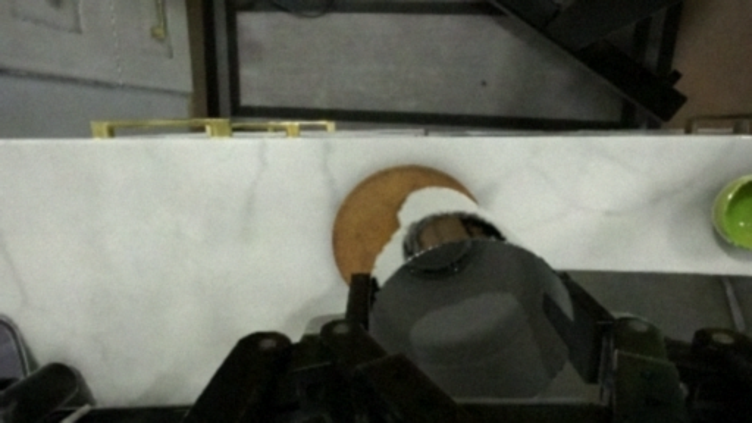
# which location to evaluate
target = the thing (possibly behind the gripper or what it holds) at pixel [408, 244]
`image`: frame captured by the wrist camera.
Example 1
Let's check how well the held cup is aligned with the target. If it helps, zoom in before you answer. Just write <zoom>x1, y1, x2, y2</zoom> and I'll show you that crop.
<zoom>220, 10, 620, 410</zoom>
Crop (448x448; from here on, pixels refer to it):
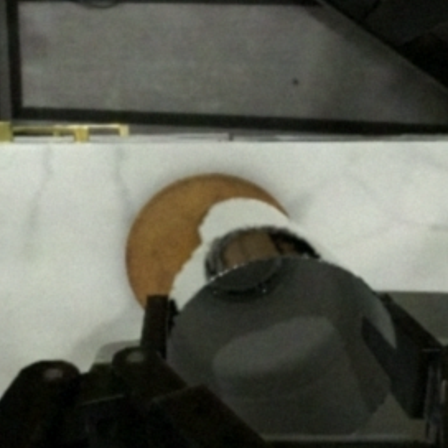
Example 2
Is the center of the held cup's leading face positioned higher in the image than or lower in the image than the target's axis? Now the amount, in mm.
16 mm higher
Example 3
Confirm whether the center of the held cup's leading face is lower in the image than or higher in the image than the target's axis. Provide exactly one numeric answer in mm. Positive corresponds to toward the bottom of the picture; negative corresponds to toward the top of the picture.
-16
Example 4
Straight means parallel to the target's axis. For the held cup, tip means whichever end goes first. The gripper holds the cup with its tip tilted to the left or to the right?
The tip is tilted to the left.
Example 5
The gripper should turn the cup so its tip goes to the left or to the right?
So the tip goes to the right.
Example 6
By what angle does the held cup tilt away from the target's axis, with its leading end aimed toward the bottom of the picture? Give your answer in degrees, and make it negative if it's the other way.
-6
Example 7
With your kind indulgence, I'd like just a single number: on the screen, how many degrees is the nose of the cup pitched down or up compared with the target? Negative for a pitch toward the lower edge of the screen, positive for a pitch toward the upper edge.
+6°
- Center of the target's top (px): (211, 262)
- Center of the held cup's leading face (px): (237, 250)
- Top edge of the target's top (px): (212, 174)
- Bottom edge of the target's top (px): (209, 345)
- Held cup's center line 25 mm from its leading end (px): (244, 270)
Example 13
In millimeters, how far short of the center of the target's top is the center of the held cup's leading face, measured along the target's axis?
Unclear at this size: probably 15 to 43 mm. A closer look would help.
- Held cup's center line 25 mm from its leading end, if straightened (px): (237, 264)
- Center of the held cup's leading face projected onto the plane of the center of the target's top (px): (236, 235)
